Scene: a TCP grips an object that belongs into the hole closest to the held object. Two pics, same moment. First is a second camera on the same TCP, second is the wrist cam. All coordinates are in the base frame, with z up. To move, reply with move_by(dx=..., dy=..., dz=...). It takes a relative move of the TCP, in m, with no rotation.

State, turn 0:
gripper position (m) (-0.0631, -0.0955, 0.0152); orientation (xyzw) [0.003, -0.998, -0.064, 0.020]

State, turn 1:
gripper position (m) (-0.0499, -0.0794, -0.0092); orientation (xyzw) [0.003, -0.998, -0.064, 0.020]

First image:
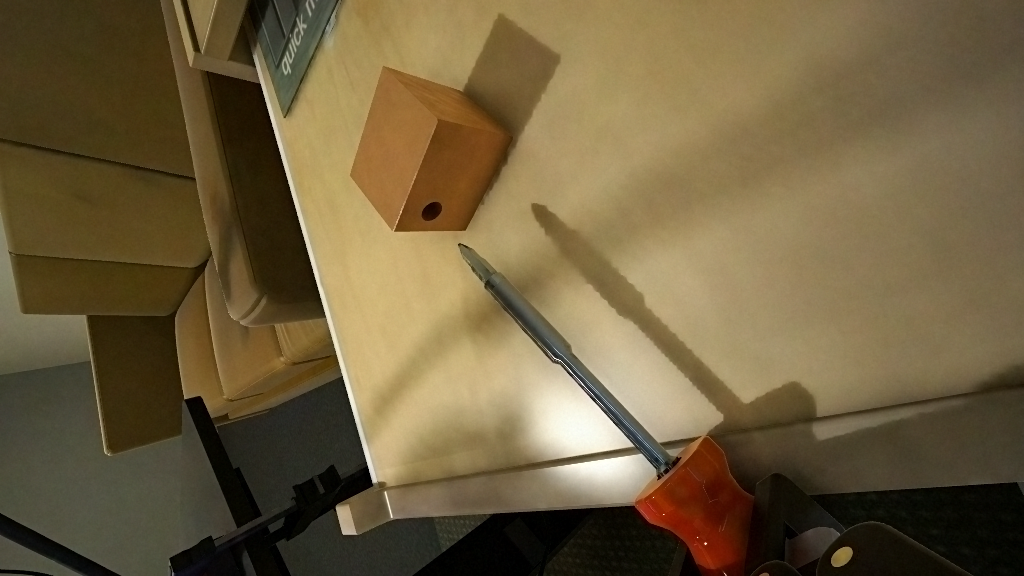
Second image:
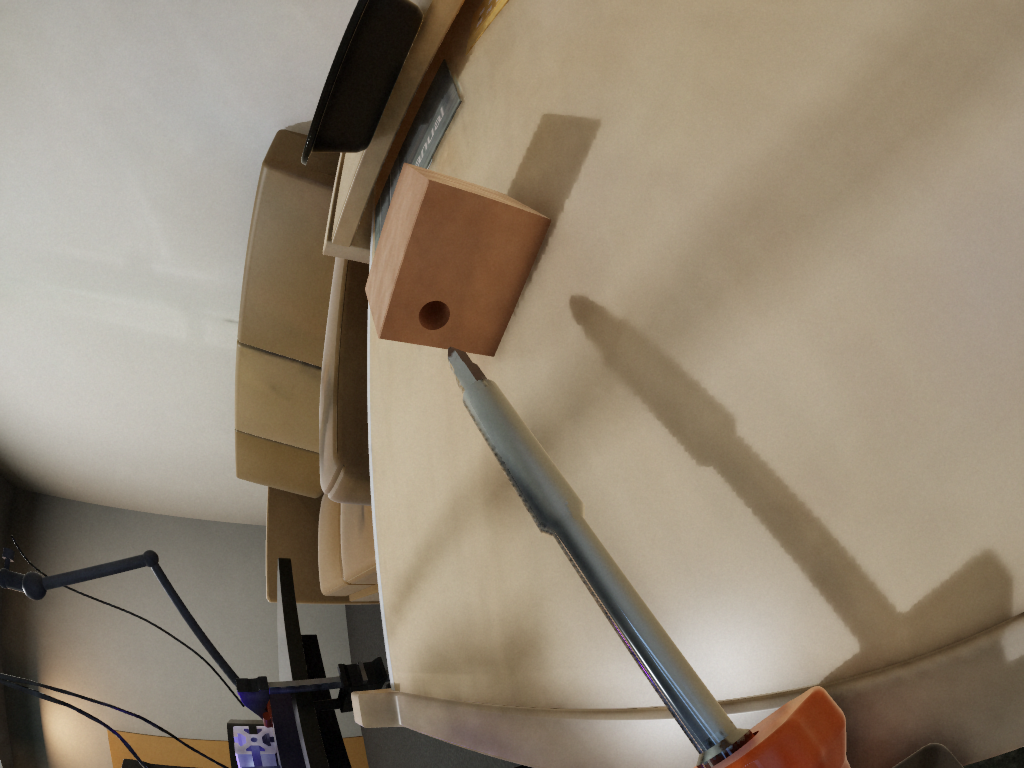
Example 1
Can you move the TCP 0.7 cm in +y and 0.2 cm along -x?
move_by(dx=-0.0020, dy=0.0070, dz=0.0000)
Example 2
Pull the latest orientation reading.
[0.003, -0.998, -0.064, 0.020]
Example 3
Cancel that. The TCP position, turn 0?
(-0.0631, -0.0955, 0.0152)
